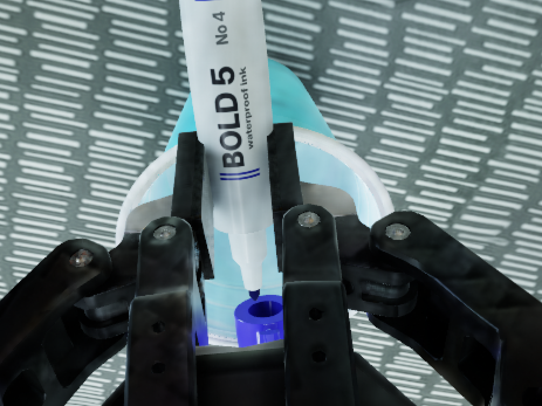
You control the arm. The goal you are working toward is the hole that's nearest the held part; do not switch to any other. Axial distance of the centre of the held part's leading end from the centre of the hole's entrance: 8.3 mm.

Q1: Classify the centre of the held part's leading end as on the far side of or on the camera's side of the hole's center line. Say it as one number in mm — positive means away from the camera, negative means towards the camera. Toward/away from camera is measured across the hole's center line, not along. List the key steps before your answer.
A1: Leading end at (255, 300), hole at (265, 309)
Gap along the axis ≈ 8.3 mm
Pushed straight in, it lands at (257, 319)
Its miss has a component of 9.1 px towards the camera
Scale that way ≈ 1.86 px/mm
Offset = 9.1 / 1.86 = 4.9 mm
Answer: -4.9
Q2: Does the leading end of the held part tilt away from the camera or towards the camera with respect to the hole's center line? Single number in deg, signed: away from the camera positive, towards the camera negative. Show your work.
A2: If it were straight, the held part would be seen about 51° from end-on
It's seen about 41° from end-on
Its tail end leans 51 - 41 = 10° towards the camera, so its leading end points away from the camera
Answer: 10
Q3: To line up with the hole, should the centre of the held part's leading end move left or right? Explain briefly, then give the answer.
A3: Leading end at (255, 300), hole at (265, 309)
Gap along the axis ≈ 8.3 mm
Pushed straight in, it lands at (257, 319)
Its miss has a component of 9.0 px left
Scale that way ≈ 2.85 px/mm
Offset = 9.0 / 2.85 = 3.2 mm
Answer: right
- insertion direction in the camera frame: [0.09, 0.85, 0.52]
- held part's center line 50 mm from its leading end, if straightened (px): (241, 171)
